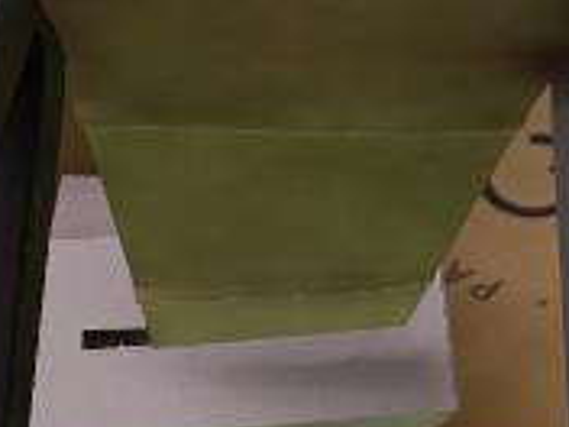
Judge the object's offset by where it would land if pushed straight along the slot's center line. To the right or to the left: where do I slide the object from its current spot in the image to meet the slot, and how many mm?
To the left, 12.2 mm
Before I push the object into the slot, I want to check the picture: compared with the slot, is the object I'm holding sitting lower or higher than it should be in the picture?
lower
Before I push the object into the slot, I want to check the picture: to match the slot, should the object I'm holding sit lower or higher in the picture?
higher
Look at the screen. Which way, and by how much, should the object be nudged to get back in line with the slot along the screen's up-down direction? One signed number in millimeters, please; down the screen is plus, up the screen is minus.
-3.8 mm
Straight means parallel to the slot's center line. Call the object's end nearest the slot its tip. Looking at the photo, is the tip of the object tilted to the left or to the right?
To the right.
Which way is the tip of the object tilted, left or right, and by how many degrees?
Right, 4 degrees
